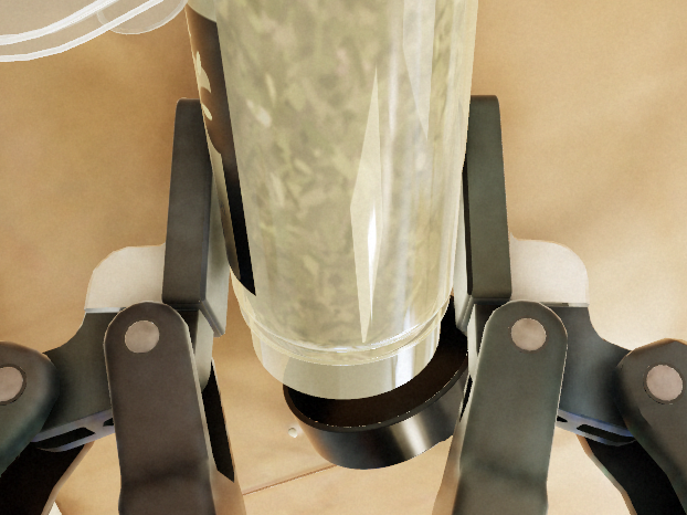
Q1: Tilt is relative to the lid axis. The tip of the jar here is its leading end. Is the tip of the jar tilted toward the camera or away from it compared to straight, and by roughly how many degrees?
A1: Away from the camera, 11°

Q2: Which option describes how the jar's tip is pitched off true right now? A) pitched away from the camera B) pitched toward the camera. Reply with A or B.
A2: A

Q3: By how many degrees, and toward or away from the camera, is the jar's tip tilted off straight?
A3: 11 degrees, away from the camera.

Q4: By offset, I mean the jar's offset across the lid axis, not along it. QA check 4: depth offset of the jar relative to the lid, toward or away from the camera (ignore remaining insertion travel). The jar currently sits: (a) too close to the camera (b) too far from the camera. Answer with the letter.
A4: a

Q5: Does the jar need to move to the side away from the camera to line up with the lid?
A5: Yes

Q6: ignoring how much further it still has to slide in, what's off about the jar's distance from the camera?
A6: it's too close

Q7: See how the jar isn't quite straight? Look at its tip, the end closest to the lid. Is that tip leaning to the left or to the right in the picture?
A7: Left

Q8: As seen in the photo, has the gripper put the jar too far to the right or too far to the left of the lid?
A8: It has put it too far to the left.

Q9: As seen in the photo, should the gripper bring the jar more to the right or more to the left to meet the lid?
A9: It should bring it more to the right.

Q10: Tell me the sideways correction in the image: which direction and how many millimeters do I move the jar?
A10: Right, 4 mm
